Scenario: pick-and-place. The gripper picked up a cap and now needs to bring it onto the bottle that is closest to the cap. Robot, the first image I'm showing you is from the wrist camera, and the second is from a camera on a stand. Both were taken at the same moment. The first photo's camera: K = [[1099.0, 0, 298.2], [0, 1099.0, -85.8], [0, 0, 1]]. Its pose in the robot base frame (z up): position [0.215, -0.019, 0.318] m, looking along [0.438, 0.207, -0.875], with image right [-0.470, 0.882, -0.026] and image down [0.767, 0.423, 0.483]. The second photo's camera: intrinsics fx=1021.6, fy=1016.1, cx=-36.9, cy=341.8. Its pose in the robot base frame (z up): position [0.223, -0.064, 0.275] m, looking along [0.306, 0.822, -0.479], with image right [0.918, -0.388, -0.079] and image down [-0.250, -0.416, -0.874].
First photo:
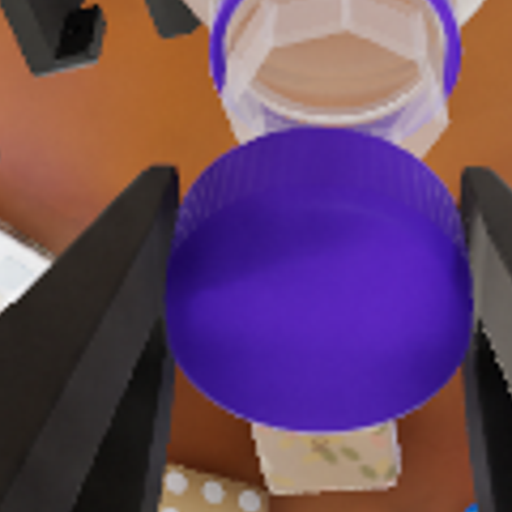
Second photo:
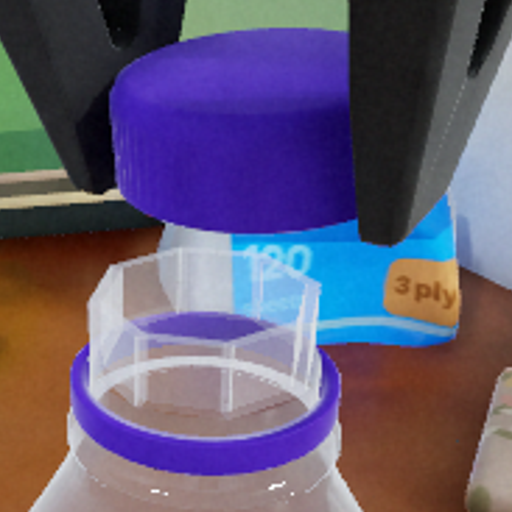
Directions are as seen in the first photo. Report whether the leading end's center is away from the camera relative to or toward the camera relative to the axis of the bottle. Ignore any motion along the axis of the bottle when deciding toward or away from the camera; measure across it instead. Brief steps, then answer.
The first photo: leading end at (318, 244), bottle at (335, 113)
The second photo: leading end at (258, 172), bottle at (204, 291)
Let g be the gap along the axis, d the offset away from the first photo's camera, and s the offset to the right in the first photo
s ≈ -1.7 mm
In the first photo it looks 13.2 mm out along the axis: 0.63 g + 0.78 d + 0.01 s = 13.2
In the second photo it looks 12.7 mm out along the axis: 0.9 g + 0.4 d + 0.19 s = 12.7
Solving: g = 10.8 mm, d = 8.2 mm
Answer: Away
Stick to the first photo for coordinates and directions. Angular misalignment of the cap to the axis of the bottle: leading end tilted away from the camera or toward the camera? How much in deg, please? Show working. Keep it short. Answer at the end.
If it were straight, the cap would be seen about 46° from end-on
It's seen about 41° from end-on
Its rear end leans 46 - 41 = 5° toward the camera, so its leading end points away from the camera
Answer: Away, 5°
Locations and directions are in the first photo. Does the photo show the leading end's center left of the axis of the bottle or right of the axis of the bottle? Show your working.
Leading end at (318, 244), bottle at (335, 113)
Gap along the axis ≈ 11.1 mm
Pushed straight on, it lands at (319, 170)
Its miss has a component of 15.9 px left
Scale that way ≈ 9.14 px/mm
Offset = 15.9 / 9.14 = 1.7 mm
Answer: Left
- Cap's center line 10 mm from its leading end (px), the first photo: (318, 317)
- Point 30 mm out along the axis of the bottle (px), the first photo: (336, 343)
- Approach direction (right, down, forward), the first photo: [0.03, -0.48, 0.88]
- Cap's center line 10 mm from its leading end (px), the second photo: (260, 80)
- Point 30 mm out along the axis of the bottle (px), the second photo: (215, 2)
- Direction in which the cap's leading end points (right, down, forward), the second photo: [0.13, 0.84, 0.52]
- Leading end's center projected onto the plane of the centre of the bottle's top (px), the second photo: (252, 267)
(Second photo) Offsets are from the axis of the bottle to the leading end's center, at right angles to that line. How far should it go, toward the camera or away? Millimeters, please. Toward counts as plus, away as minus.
+6.5 mm
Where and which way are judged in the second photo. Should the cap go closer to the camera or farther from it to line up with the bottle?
Closer
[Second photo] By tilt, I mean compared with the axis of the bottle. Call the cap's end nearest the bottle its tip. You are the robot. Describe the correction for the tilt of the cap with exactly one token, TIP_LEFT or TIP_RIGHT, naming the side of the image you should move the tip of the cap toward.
TIP_LEFT
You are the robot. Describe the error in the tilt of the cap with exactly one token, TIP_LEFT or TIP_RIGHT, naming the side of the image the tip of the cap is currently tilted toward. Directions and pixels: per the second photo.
TIP_RIGHT
